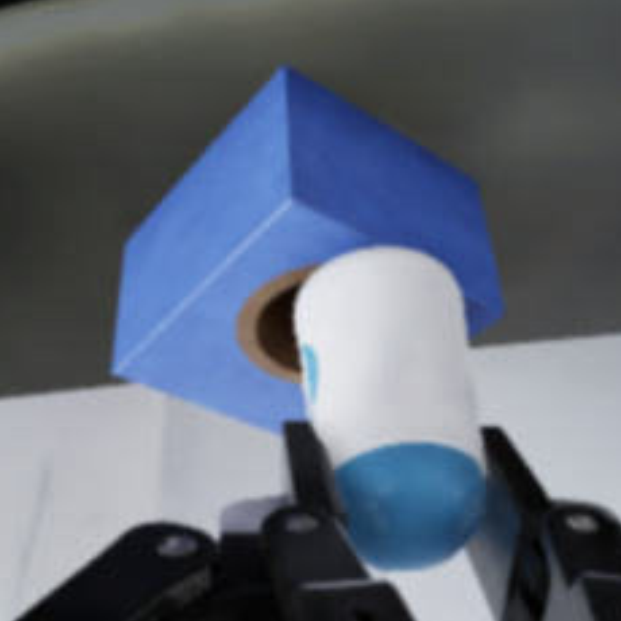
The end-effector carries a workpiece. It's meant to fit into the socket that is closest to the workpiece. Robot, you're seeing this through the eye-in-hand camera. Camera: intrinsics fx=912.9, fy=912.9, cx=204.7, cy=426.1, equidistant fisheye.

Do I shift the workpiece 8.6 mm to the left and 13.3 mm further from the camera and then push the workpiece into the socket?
Not yet. Swing the workpiece's rear end 6° further from the camera, pivoting on its leading end. Then make that move, and slide it straight in.

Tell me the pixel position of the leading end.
(376, 302)

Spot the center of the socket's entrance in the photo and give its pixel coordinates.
(338, 330)

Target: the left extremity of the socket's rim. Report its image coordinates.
(256, 337)

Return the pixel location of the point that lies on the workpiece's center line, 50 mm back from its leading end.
(406, 510)

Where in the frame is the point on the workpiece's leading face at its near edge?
(372, 242)

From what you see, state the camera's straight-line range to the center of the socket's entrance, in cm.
20.1 cm

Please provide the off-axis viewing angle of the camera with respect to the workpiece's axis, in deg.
46°

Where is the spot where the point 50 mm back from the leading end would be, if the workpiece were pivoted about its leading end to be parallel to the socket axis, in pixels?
(396, 525)

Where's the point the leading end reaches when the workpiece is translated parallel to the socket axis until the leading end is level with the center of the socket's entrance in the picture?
(375, 288)

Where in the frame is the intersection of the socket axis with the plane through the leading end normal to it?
(339, 343)
